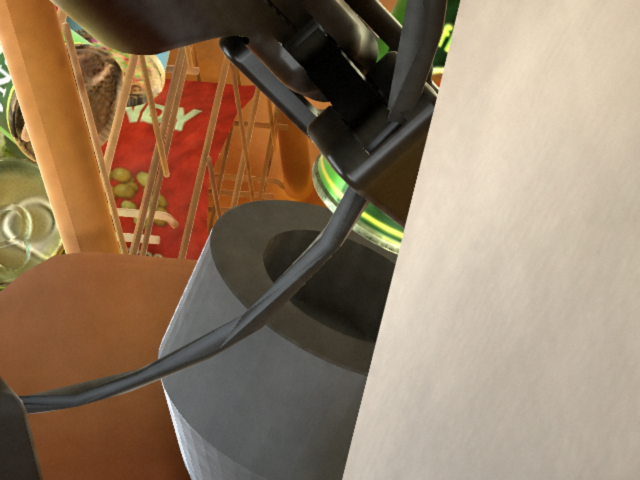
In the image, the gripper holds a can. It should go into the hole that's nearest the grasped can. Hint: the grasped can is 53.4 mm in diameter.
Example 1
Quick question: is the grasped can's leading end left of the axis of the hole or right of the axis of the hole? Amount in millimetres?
right, 2 mm
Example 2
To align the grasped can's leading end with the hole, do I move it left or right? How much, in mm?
left, 2 mm
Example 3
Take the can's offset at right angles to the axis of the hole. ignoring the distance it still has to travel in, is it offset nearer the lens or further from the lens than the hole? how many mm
further from the lens, 2 mm
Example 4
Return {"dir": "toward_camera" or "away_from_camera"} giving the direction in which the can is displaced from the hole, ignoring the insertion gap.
{"dir": "away_from_camera"}
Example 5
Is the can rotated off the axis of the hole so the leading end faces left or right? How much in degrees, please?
left, 1°
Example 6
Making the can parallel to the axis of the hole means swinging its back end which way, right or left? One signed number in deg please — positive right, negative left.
-1
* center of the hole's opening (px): x=348, y=285
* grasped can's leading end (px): x=396, y=206
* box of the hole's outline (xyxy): [263, 229, 433, 345]
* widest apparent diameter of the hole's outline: 185 px
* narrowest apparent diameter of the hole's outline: 89 px
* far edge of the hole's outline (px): x=368, y=247
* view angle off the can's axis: 63°
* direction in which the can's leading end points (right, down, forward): [-0.39, 0.78, 0.48]
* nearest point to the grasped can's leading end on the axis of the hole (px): x=389, y=205
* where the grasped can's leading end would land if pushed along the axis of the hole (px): x=356, y=286
